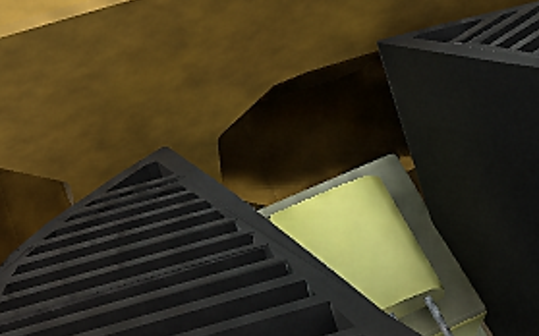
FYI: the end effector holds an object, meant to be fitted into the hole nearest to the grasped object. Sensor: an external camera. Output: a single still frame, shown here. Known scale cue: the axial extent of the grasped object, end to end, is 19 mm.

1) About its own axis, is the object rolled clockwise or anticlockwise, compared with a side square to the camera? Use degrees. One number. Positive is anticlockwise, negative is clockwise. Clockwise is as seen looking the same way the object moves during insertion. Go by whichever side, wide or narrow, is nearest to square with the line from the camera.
-15
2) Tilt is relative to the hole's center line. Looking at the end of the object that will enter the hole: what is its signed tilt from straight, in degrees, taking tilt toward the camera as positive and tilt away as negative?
12°
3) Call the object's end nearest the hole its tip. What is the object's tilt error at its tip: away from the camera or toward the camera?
The tip is off by 12° toward the camera.
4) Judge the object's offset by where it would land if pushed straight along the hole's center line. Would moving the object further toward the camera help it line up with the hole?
Yes
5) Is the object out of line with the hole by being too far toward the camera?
No
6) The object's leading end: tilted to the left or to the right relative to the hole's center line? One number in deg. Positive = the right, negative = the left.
-4
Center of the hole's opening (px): [348, 128]
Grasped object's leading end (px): [289, 212]
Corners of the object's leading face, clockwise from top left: [184, 238], [395, 148], [386, 188], [184, 275]
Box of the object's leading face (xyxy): [184, 148, 395, 275]
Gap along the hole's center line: 3.6 mm
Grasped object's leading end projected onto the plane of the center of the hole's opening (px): [273, 176]
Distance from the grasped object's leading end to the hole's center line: 6.9 mm
